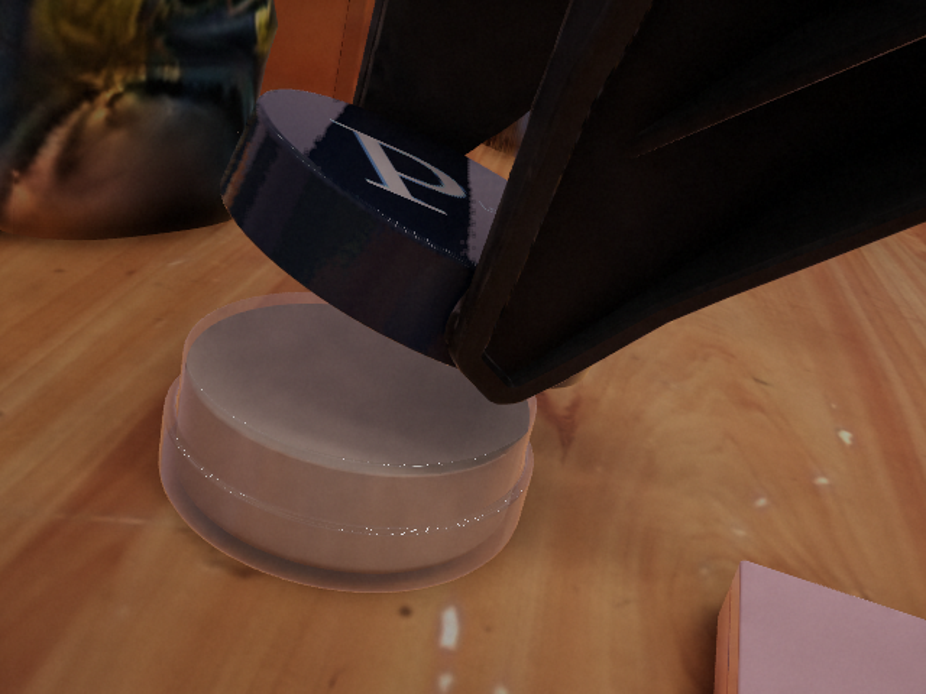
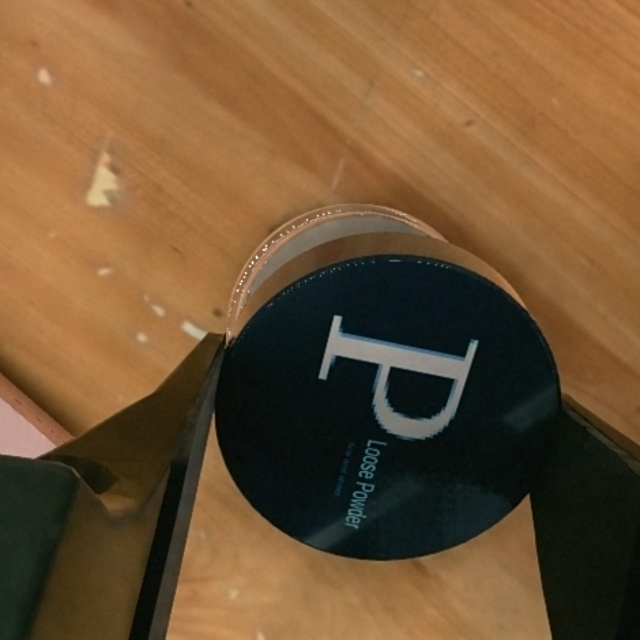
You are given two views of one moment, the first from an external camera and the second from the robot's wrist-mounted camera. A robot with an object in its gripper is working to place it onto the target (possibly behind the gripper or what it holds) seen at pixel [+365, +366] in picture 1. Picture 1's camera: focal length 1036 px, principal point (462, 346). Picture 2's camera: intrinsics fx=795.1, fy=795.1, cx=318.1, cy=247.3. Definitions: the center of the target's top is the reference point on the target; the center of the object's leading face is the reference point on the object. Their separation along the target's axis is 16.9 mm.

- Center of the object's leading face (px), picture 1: (412, 268)
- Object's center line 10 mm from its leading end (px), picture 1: (441, 214)
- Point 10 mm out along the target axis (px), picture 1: (376, 310)
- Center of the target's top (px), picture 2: (364, 342)
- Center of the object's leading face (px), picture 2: (381, 383)
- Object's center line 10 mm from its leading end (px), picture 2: (386, 409)
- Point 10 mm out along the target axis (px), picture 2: (372, 351)
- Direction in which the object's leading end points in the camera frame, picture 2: [-0.01, -0.32, 0.95]
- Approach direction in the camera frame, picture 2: [-0.11, -0.06, 0.99]
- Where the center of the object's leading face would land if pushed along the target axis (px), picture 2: (367, 365)
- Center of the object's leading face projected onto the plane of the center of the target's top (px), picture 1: (392, 363)
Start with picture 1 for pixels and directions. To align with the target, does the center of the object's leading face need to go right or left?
Left
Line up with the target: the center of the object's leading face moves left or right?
Left
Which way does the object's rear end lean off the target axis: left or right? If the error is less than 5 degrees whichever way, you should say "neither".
Right
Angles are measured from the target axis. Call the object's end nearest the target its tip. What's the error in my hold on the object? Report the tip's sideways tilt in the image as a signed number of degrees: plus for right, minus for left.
-16°
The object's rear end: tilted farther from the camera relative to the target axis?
Yes
